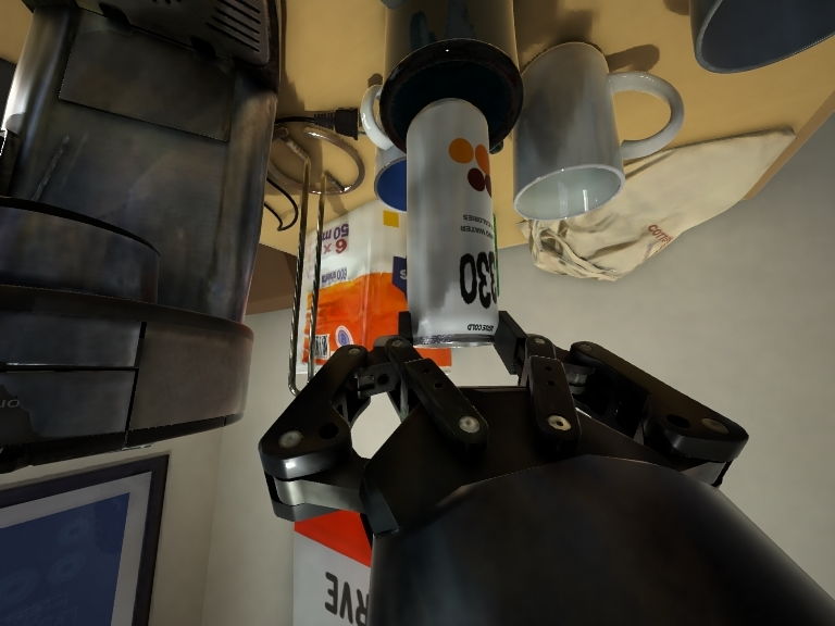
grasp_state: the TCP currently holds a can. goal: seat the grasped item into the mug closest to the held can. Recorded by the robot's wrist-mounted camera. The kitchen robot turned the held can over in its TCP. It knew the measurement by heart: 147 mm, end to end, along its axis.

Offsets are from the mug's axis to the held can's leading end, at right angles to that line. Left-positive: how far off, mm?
1.9 mm

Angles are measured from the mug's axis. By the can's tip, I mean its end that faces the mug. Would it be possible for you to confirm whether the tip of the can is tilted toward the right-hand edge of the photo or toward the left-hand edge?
It is tilted toward the left-hand edge.

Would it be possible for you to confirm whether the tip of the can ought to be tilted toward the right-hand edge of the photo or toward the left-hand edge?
It ought to be tilted toward the right-hand edge.

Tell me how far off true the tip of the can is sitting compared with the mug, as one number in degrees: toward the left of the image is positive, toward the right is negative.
2°

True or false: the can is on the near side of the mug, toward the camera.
True

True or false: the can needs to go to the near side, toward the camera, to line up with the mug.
False

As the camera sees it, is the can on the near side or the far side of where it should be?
the near side
